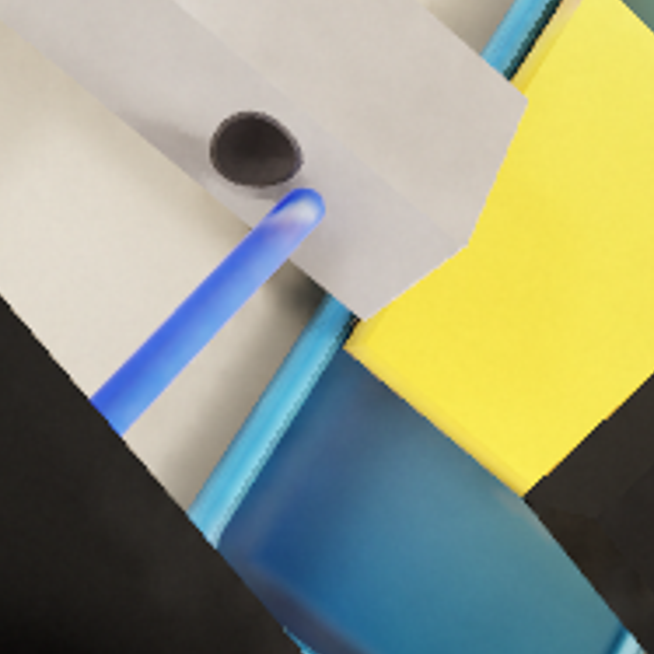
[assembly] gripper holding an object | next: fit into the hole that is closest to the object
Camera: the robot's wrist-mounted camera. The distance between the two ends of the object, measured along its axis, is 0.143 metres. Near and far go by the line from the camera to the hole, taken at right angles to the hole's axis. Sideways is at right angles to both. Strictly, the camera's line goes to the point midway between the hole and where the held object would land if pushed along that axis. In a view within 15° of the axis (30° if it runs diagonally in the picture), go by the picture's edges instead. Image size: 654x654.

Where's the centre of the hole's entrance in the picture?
(253, 153)

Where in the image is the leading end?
(310, 199)

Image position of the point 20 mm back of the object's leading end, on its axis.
(230, 284)

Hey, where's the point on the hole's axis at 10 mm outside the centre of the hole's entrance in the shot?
(226, 197)

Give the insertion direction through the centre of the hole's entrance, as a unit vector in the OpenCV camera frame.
[0.36, -0.64, 0.68]

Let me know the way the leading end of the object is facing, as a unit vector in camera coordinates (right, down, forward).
[0.54, -0.58, 0.61]

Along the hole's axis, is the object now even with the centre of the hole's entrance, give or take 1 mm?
Yes

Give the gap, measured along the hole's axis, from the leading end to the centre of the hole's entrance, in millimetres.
0.5

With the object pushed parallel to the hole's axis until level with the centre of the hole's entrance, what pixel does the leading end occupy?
(311, 197)

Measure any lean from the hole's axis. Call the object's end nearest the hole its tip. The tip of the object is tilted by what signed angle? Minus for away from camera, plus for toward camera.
+5°

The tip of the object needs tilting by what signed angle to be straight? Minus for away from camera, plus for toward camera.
-5°

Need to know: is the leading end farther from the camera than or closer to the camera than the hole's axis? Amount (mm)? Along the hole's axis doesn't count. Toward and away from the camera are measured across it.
1.7 mm farther

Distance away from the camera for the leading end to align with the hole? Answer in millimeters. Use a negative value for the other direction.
-1.7
